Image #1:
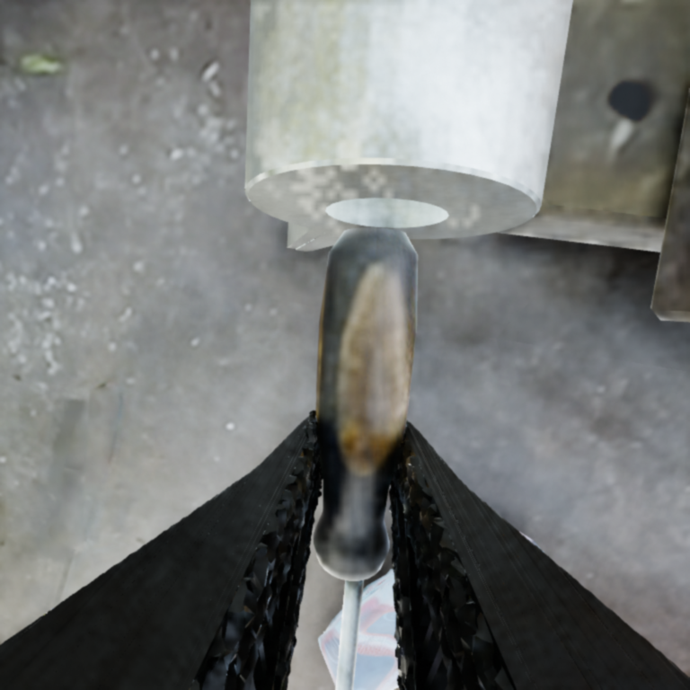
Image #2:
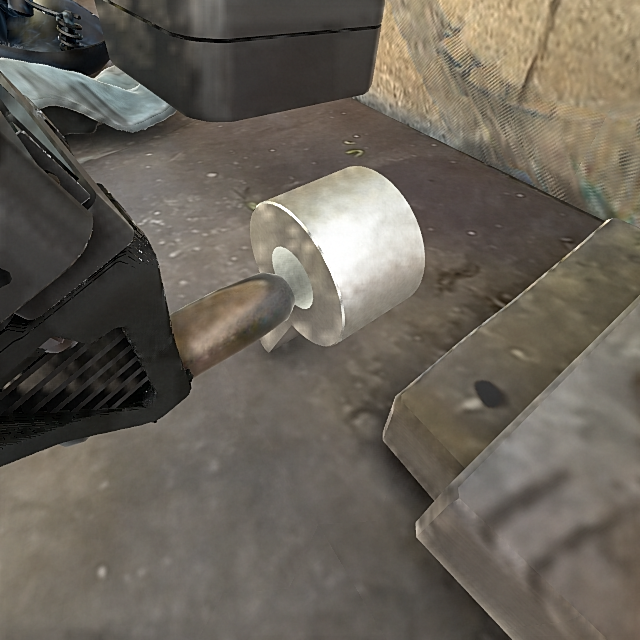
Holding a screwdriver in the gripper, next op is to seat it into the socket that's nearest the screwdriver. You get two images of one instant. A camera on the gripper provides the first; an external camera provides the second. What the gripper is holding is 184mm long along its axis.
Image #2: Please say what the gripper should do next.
Move the screwdriver 2.7 mm toward the top of the picture and 6.1 mm toward the viewer. Then guide it straight in.
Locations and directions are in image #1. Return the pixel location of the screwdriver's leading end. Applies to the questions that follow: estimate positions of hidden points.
[375, 228]
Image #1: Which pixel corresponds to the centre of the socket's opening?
[385, 215]
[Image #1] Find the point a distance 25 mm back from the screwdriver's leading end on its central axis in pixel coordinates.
[366, 333]
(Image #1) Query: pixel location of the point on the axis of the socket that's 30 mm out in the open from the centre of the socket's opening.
[373, 351]
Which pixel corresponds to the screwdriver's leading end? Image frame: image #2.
[286, 290]
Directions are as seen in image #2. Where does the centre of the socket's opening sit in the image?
[291, 279]
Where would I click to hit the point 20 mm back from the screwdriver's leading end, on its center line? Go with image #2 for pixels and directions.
[241, 314]
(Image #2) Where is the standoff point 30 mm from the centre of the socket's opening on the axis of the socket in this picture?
[221, 316]
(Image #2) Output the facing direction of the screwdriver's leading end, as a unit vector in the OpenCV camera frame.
[0.78, -0.47, 0.41]
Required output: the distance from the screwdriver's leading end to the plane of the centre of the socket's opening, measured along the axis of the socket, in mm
1.7
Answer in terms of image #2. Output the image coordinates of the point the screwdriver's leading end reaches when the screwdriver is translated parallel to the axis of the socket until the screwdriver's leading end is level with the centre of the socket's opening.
[289, 288]
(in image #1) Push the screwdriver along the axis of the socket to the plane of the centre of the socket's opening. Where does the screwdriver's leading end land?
[376, 221]
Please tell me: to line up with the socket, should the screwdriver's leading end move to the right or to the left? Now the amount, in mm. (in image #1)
2.1 mm right
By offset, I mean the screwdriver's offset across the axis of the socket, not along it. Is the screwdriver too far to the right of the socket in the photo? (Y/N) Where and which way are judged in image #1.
N
